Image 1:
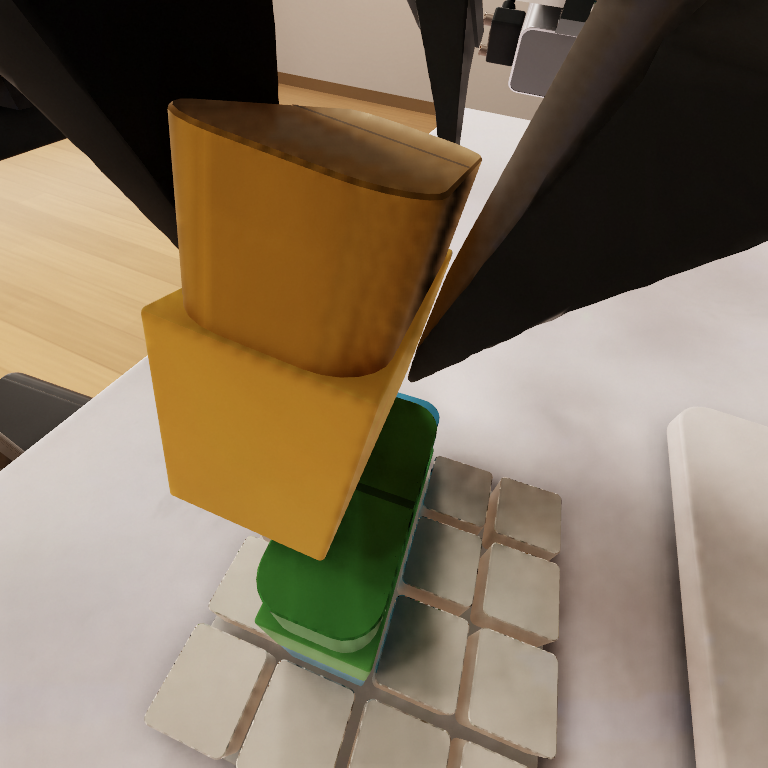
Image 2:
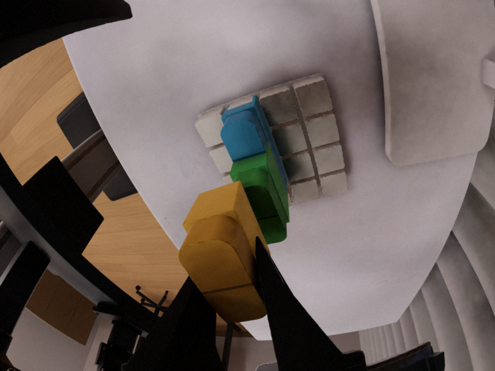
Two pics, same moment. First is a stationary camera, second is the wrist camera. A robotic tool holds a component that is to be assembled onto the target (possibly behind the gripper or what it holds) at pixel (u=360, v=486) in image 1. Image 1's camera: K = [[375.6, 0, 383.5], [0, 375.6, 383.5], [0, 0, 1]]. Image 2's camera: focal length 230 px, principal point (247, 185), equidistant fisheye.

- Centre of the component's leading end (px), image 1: (318, 416)
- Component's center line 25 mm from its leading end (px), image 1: (337, 327)
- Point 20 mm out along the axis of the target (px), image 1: (362, 441)
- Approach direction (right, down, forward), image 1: [-0.07, 0.65, 0.75]
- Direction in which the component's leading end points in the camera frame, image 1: [-0.25, 0.75, 0.62]
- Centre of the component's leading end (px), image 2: (236, 226)
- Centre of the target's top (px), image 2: (260, 219)
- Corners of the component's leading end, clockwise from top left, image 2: (198, 194), (240, 179), (270, 253), (233, 262)
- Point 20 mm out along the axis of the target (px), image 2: (258, 240)
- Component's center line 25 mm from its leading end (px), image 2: (232, 248)
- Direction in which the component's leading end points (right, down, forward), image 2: [0.05, -0.38, 0.92]
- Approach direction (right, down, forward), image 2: [0.09, -0.60, 0.80]
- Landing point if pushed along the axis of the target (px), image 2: (238, 215)
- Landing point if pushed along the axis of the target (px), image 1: (321, 441)

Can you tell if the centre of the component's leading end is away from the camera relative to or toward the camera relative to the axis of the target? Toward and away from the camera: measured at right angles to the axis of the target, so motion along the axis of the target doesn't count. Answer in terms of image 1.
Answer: Away

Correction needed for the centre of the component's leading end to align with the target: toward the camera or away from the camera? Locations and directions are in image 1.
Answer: Toward

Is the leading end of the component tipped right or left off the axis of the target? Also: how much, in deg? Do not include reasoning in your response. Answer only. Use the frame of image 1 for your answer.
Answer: 12° left

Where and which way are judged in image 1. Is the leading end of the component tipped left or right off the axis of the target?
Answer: Left

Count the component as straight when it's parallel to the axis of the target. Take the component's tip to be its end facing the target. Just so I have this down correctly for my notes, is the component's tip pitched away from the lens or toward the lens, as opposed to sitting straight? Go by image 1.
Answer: Toward

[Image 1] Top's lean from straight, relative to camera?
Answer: 8° away from the camera.

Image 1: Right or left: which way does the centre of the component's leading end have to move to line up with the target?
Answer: Right

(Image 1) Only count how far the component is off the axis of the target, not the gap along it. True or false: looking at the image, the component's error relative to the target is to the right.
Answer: False
